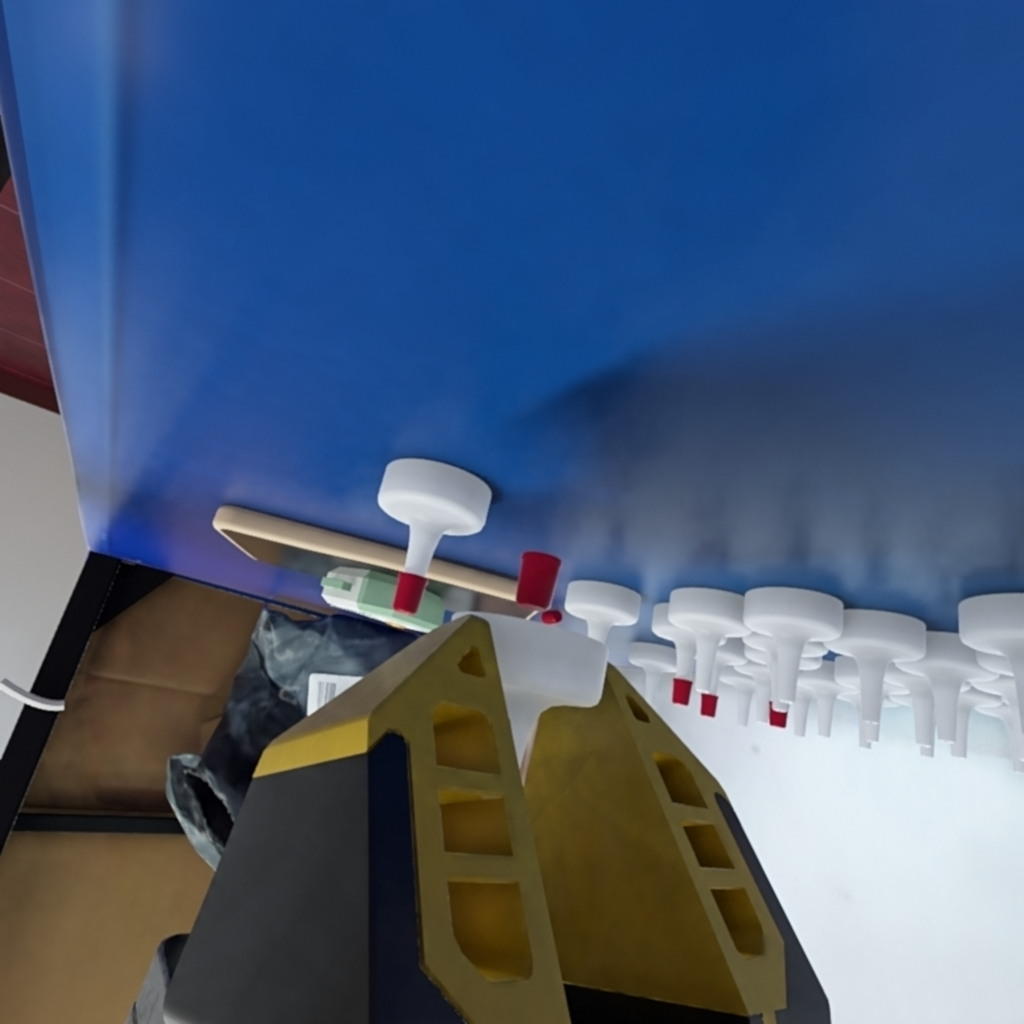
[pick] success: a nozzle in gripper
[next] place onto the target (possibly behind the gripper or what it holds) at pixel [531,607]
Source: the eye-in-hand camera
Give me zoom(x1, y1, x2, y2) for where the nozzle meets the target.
zoom(400, 570, 640, 810)
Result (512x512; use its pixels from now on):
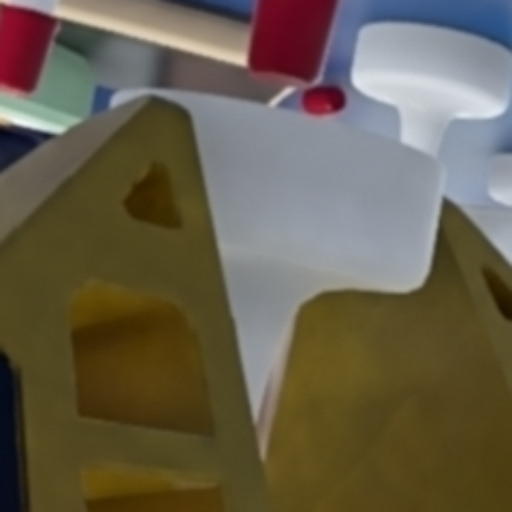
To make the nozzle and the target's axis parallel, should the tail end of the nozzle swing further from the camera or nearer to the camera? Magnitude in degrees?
0°
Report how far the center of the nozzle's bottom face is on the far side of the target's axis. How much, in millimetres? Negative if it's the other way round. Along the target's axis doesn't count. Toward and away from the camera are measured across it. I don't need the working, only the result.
3.6
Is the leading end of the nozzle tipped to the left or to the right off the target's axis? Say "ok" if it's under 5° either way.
ok
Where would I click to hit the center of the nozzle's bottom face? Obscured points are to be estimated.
(277, 134)
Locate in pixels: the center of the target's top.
(281, 80)
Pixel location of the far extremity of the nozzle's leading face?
(272, 154)
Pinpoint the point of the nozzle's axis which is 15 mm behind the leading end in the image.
(243, 296)
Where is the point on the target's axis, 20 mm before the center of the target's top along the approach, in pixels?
(236, 300)
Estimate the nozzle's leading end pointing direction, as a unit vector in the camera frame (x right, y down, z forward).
[0.22, -0.92, 0.32]
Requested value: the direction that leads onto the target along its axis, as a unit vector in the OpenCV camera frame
[0.21, -0.92, 0.32]
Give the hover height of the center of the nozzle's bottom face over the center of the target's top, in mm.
4.4 mm
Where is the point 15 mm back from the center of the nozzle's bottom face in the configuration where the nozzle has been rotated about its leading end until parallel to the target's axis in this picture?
(244, 296)
